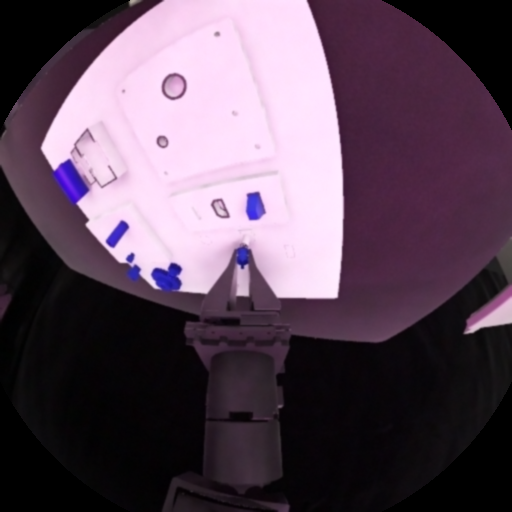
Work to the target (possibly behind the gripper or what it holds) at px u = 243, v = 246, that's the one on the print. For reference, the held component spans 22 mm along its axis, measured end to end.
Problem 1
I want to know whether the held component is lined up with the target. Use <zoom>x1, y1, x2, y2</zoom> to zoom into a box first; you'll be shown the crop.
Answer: <zoom>190, 220, 290, 320</zoom>
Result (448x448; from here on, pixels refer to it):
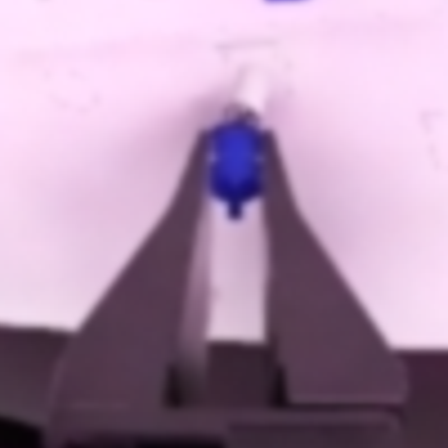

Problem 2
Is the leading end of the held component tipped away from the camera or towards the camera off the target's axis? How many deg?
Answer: Towards, 3°

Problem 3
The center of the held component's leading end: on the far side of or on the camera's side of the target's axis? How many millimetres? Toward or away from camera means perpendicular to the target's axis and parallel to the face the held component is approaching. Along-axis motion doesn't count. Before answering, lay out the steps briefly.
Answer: Leading end at (236, 137), target at (241, 118)
Gap along the axis ≈ 2.5 mm
Pushed straight on, it lands at (239, 129)
Its miss has a component of 11.0 px away from the camera
Scale that way ≈ 2.68 px/mm
Offset = 11.0 / 2.68 = 4.1 mm
Answer: Far side, 4.1 mm

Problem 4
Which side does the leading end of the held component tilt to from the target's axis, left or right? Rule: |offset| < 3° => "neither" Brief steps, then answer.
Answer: Leading end at (236, 137)
20 mm back along its center line: (234, 211)
If it were straight, that would be at (215, 204)
The difference has a component of 20.8 px right
At about 4.5 px/mm, that's 20.8 / 4.5 = 4.6 mm
Its tail end leans asin(4.6 / 20) = 13° that way, so its leading end points left
Answer: Left
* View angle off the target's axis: 51°
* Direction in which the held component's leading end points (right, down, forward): [-0.01, -0.84, 0.54]
